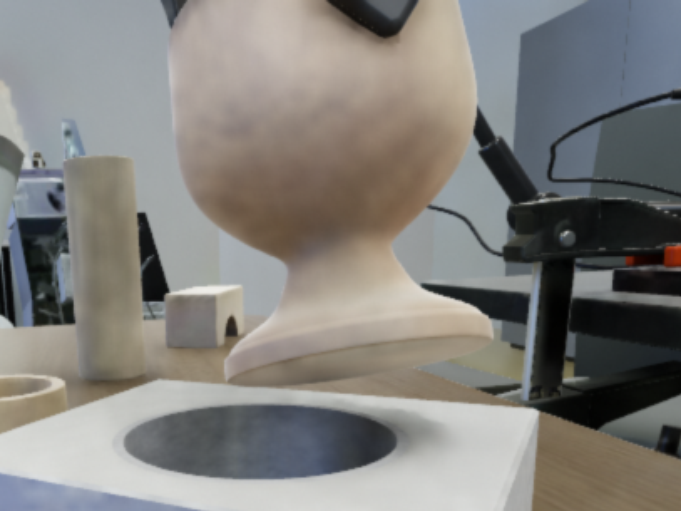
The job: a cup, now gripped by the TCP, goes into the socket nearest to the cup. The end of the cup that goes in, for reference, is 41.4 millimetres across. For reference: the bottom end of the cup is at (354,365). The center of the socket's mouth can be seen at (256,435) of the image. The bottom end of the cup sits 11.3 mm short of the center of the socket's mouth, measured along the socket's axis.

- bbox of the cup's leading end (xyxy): [226, 336, 493, 387]
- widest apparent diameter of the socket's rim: 274 px
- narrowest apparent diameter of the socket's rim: 75 px
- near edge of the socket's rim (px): (246,480)
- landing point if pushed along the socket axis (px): (353,433)
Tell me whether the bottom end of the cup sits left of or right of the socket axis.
right
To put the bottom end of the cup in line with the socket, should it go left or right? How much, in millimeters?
15.6 mm left
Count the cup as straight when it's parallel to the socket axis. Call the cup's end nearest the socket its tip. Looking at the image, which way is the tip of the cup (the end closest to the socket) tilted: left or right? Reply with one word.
right
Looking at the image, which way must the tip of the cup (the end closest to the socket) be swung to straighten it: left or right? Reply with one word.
left
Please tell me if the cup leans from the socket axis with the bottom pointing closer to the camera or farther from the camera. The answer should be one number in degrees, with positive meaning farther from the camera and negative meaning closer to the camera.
-17
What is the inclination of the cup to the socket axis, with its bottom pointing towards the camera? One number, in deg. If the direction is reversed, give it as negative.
17
